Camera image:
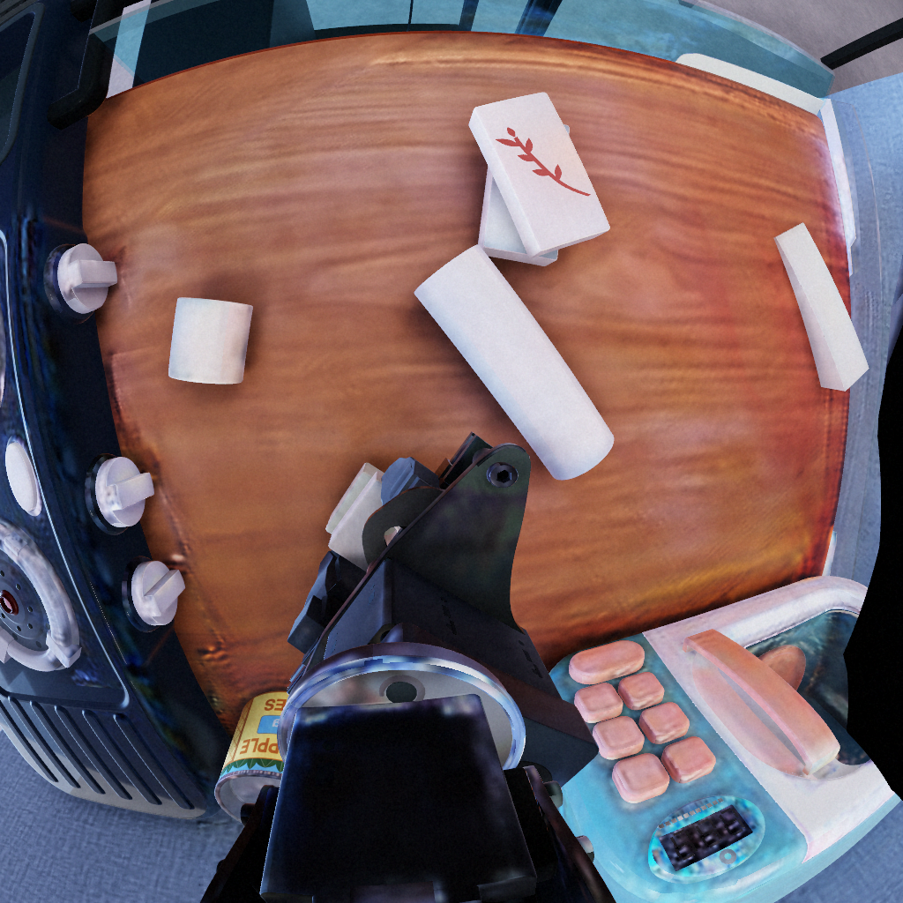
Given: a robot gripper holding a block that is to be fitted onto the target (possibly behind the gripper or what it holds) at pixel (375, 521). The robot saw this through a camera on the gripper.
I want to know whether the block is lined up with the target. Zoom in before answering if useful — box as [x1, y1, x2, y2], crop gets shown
[250, 400, 470, 620]
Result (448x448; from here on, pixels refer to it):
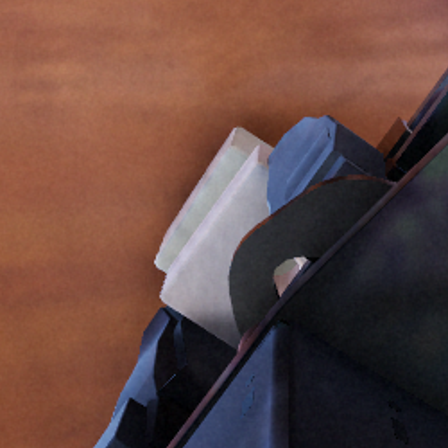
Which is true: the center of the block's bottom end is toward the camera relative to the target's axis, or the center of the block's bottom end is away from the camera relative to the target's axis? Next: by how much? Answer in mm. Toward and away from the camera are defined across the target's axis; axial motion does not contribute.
toward, 0.6 mm
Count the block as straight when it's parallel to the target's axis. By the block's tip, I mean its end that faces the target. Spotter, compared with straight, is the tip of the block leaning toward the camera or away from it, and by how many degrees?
Away from the camera, 3°
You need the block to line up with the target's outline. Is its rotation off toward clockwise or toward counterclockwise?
It's off toward clockwise.
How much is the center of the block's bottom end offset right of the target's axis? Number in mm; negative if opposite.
3.8
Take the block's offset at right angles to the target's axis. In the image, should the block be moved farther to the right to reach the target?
No
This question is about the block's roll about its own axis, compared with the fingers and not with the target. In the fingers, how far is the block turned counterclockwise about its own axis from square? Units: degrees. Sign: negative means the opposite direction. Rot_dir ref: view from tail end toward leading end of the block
-1
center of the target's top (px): (256, 247)
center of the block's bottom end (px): (276, 251)
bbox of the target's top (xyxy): [150, 142, 364, 343]
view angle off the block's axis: 19°
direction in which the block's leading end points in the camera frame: [-0.13, -0.18, 0.98]
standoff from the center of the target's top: 2.2 mm
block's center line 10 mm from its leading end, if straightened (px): (274, 272)
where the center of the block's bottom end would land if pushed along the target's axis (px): (276, 247)
